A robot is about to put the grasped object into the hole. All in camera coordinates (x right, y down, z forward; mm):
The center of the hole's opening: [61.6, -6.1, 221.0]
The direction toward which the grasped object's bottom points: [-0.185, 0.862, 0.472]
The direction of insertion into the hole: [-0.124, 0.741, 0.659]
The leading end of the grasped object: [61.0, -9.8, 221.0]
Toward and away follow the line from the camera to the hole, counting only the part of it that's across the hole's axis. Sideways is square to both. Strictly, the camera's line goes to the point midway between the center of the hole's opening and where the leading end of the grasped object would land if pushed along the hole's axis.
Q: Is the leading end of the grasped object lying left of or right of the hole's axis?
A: Left
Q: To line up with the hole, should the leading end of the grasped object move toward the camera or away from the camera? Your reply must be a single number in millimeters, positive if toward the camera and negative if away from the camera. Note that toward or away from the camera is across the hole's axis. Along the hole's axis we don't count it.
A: 2
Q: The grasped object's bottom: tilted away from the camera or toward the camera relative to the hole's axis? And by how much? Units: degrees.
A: Toward, 13°
